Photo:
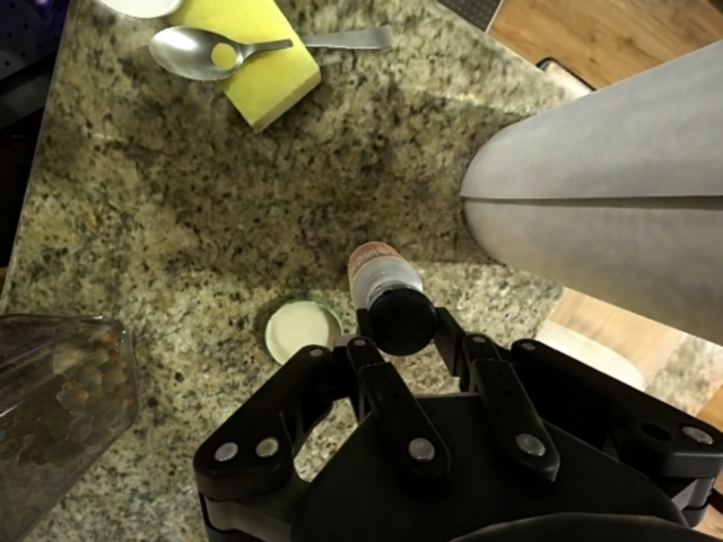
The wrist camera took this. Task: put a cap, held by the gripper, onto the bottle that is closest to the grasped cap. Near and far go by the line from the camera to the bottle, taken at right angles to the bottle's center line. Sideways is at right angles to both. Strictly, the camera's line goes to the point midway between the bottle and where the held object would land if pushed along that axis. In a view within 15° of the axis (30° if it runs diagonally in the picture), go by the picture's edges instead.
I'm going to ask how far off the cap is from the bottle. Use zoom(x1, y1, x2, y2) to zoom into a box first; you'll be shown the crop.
zoom(340, 240, 460, 360)
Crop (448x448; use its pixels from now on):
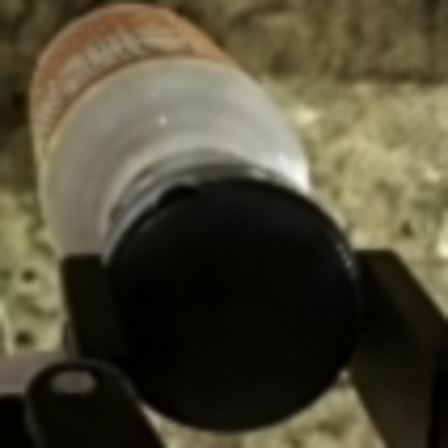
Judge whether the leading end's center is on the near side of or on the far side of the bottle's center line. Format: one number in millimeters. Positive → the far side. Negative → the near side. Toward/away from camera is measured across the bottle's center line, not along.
5.4
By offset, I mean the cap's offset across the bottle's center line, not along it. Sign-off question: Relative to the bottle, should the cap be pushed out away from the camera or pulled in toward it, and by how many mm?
In toward the camera, 5.4 mm
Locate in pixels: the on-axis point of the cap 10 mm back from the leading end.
(229, 303)
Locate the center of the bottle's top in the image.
(199, 241)
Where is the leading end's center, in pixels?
(218, 281)
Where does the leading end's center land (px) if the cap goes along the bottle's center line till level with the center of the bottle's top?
(212, 268)
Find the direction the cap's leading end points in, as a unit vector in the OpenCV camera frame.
[-0.03, -0.18, 0.98]
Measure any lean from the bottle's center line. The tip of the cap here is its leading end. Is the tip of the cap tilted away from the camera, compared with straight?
Yes
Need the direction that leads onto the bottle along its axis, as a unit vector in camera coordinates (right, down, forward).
[-0.07, -0.24, 0.97]
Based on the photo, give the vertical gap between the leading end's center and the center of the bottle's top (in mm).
5.5
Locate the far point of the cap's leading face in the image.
(271, 385)
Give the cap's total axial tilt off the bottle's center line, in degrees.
4
